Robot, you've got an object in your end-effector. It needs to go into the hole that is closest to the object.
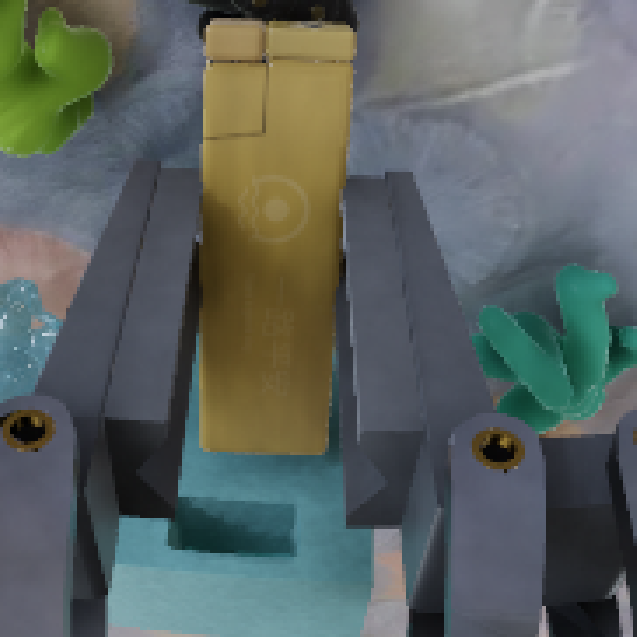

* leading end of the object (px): (263, 441)
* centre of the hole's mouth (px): (235, 526)
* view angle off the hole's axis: 29.1 degrees
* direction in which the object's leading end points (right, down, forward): [-0.05, 0.97, 0.23]
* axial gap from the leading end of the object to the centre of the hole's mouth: 8.0 mm
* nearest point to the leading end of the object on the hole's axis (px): (233, 506)
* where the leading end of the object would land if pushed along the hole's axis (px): (263, 463)

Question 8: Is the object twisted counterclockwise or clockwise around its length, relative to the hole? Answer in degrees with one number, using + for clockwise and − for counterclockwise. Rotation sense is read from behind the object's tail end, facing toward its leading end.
-3.7

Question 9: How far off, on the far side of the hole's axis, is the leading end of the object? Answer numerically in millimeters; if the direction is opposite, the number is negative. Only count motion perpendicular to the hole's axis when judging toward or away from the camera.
14.9

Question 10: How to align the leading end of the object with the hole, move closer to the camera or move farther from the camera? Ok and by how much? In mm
closer, 14.9 mm

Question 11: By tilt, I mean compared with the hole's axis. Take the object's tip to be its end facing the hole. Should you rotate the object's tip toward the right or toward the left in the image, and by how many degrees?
Toward the right, 2.1°

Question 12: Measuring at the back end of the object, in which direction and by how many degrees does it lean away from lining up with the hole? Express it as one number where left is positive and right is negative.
-2.1°

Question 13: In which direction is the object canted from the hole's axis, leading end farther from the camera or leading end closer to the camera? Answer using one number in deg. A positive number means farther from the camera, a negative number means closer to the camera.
-20.2

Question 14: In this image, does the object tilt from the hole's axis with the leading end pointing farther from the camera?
no

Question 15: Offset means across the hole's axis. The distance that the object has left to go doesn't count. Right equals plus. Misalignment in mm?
5.8 mm

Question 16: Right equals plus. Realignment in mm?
-5.8 mm
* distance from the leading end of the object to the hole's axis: 16.0 mm
